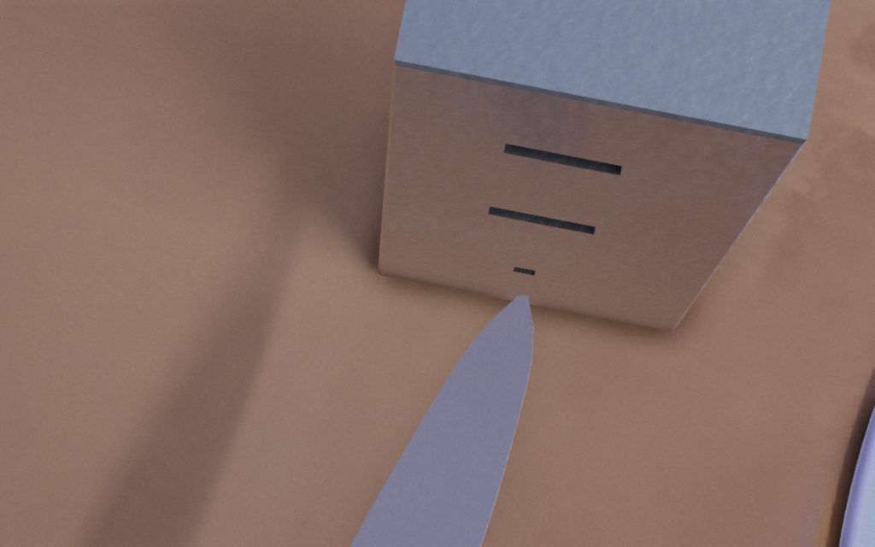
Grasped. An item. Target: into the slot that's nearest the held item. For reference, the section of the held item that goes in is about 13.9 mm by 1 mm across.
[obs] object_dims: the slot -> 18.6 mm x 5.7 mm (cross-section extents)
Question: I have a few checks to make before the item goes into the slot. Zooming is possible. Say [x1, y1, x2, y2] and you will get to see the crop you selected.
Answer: [300, 117, 730, 547]
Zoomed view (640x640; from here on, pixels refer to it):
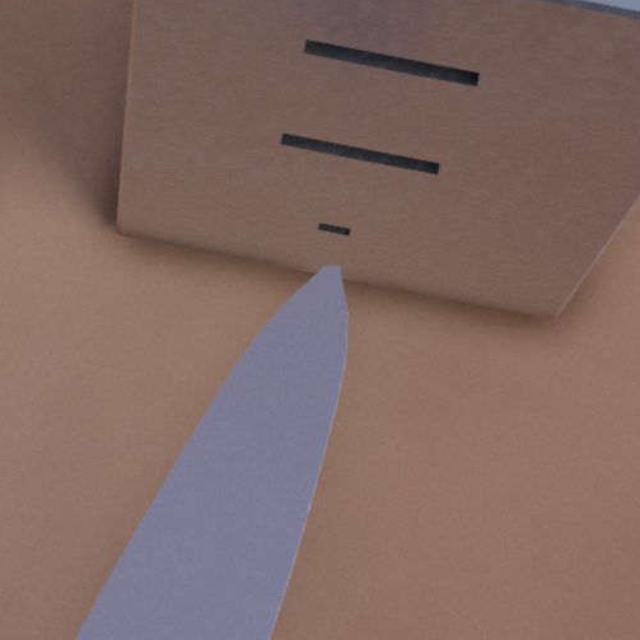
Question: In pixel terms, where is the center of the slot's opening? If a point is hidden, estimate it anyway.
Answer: (360,154)
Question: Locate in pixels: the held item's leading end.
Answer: (335,265)
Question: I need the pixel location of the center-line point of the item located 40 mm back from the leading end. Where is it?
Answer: (197,591)
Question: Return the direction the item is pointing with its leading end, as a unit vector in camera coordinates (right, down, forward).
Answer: [0.39, -0.89, 0.25]
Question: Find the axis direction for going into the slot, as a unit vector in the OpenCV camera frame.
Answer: [0.19, -0.96, 0.21]
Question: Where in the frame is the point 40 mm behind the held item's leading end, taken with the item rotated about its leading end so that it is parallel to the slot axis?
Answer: (270,616)
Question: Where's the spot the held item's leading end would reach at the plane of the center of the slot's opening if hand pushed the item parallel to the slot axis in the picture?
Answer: (360,132)
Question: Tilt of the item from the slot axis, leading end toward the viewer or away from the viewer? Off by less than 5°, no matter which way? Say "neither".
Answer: neither
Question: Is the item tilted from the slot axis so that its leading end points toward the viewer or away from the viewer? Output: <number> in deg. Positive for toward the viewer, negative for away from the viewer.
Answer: -3
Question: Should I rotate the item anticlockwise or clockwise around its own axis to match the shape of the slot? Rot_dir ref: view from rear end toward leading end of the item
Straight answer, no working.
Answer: Clockwise
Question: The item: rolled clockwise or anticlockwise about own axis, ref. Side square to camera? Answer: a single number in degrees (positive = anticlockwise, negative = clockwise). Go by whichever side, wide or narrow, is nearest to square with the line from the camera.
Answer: 10
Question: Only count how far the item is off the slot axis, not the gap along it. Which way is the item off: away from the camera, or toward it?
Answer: toward
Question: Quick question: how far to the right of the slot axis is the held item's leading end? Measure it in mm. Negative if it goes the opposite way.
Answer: -0.5
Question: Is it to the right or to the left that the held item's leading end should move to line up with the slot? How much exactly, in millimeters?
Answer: Right, 0.5 mm
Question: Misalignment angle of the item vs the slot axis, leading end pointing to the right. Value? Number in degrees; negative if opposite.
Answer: 12
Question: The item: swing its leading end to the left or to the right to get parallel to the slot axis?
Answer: Left
